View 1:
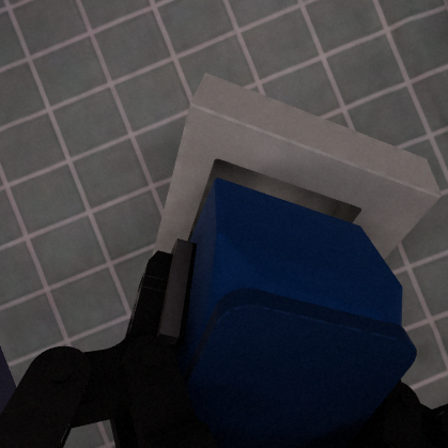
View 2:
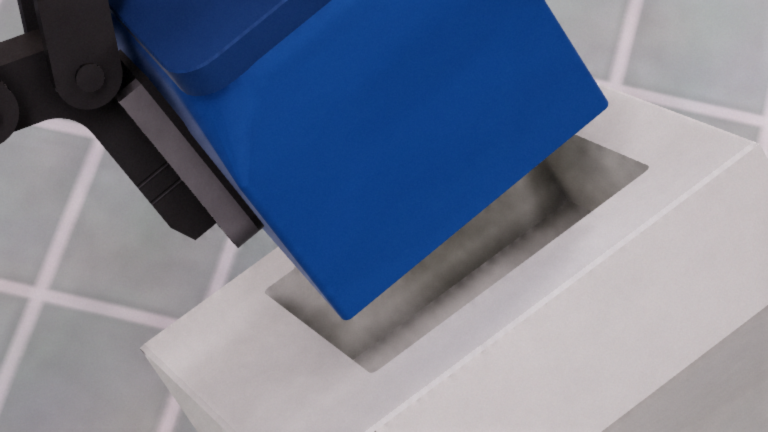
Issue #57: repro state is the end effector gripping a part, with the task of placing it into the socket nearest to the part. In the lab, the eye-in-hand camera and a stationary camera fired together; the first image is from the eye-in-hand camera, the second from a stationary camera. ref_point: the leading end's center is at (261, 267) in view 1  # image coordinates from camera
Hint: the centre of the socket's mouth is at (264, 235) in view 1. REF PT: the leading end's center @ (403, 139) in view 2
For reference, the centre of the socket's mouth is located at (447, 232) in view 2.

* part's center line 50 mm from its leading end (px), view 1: (282, 368)
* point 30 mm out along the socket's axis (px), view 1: (259, 289)
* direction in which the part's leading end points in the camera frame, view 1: [-0.15, -0.48, 0.86]
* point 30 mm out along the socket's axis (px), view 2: (370, 107)
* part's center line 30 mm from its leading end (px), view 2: (327, 33)
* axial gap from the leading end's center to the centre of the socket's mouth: 22.5 mm
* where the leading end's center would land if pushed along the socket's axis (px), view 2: (461, 233)
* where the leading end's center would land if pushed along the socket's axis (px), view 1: (265, 228)

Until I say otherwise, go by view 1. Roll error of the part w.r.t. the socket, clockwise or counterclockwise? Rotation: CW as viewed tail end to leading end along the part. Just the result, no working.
clockwise

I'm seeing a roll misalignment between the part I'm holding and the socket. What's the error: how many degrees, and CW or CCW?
4° CW

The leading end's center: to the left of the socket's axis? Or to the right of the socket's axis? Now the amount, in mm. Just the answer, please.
right, 0.1 mm

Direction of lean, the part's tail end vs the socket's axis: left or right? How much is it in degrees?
right, 11 degrees

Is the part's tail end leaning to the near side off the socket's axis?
yes

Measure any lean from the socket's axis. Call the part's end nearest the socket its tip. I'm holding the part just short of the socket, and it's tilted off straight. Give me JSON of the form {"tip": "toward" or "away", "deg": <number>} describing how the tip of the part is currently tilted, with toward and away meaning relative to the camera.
{"tip": "away", "deg": 14}

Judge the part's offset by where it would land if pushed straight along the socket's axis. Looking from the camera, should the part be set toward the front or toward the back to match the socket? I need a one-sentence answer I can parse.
It should be set toward the back.
